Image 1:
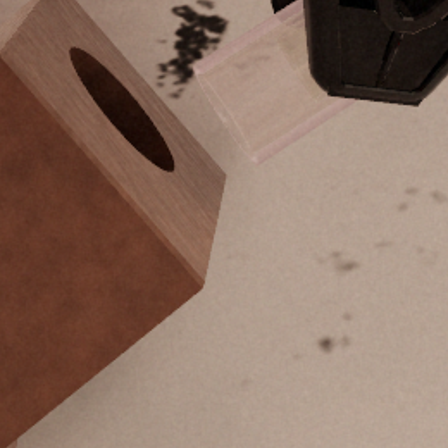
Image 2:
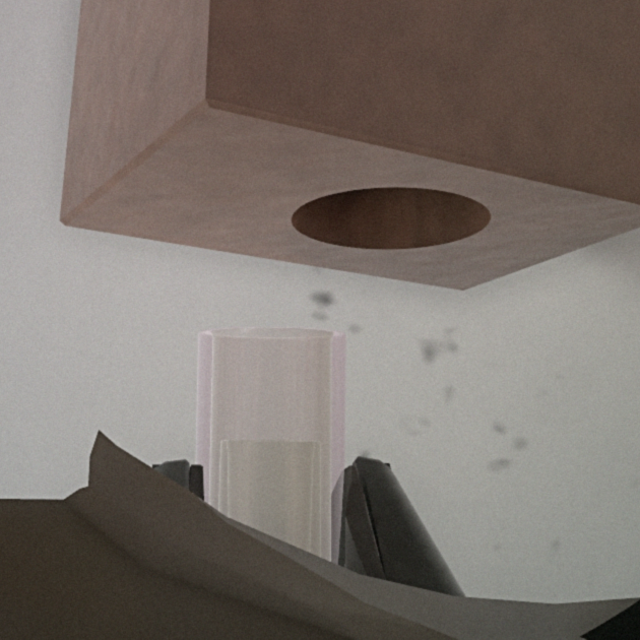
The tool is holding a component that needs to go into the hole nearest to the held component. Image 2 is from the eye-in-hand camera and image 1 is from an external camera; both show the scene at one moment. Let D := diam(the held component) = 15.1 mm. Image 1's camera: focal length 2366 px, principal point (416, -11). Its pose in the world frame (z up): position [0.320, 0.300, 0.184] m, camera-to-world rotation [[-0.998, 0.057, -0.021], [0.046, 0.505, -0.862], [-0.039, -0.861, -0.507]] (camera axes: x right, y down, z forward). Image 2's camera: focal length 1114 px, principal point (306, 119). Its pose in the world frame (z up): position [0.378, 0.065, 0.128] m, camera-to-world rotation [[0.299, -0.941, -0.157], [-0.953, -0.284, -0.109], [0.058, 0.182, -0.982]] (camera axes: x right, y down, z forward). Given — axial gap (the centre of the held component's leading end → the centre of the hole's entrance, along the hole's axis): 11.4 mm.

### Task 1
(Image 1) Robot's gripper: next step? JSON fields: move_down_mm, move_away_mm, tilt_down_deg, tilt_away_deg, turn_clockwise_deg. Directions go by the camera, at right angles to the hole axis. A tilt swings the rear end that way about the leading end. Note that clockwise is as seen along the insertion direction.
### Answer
{"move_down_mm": -9.0, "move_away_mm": 8.5, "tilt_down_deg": -6, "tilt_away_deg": -5, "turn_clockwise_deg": 0}
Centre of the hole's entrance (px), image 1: (122, 109)
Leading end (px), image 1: (225, 115)
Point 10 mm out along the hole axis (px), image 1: (181, 60)
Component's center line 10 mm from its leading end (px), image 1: (291, 72)
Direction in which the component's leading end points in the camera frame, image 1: [-0.84, 0.54, -0.01]
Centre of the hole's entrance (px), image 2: (390, 220)
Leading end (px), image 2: (272, 332)
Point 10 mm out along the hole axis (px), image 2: (392, 315)
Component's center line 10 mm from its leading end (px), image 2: (270, 434)
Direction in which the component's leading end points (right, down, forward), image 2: [0.01, -0.97, 0.26]
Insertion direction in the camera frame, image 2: [0.01, -0.92, 0.39]
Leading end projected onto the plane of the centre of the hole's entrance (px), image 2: (274, 226)
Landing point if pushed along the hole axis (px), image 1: (156, 172)
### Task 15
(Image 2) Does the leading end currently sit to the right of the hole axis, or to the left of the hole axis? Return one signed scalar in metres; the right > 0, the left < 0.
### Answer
-0.0122
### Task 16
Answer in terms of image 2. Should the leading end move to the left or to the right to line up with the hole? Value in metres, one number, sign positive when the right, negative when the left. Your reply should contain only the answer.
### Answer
0.0122
